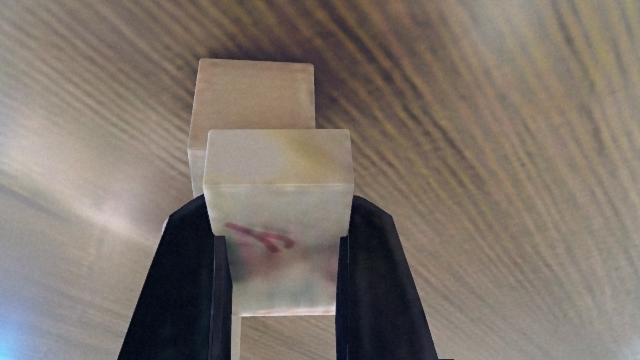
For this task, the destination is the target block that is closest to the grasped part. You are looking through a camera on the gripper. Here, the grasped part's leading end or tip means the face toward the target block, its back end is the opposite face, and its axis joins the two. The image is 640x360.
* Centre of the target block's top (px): (251, 188)

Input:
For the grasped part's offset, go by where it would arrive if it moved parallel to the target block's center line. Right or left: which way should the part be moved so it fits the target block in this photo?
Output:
left

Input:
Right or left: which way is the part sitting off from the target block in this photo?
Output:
right

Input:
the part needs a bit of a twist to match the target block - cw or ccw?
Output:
cw

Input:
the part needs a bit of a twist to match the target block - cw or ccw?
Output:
cw
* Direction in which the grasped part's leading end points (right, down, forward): [-0.04, -0.80, 0.60]
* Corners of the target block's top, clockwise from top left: (185, 148), (317, 153), (306, 221), (195, 218)
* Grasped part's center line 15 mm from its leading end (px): (282, 263)

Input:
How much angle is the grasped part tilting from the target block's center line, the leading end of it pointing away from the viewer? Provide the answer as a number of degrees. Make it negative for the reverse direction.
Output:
1
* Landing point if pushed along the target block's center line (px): (282, 201)
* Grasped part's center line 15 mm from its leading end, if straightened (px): (281, 263)

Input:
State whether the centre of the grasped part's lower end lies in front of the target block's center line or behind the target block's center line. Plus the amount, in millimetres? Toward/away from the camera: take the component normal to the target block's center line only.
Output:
Behind, 5.3 mm

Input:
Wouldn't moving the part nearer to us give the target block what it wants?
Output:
Yes
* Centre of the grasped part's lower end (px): (282, 209)
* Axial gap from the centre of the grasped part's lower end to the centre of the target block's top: 2.2 mm
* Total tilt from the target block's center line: 1°
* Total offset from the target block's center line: 9.2 mm
